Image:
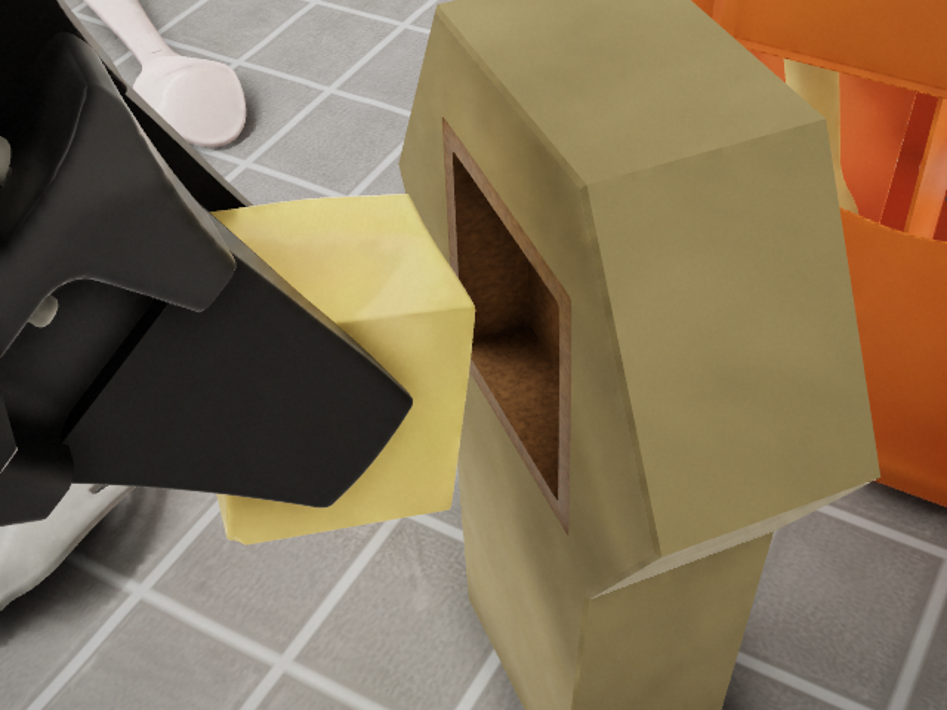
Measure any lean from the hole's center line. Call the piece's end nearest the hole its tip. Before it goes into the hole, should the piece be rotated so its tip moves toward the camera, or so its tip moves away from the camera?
It should be rotated so its tip moves toward the camera.
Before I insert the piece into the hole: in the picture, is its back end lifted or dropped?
Lifted
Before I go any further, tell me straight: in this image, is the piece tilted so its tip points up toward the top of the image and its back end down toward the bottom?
No
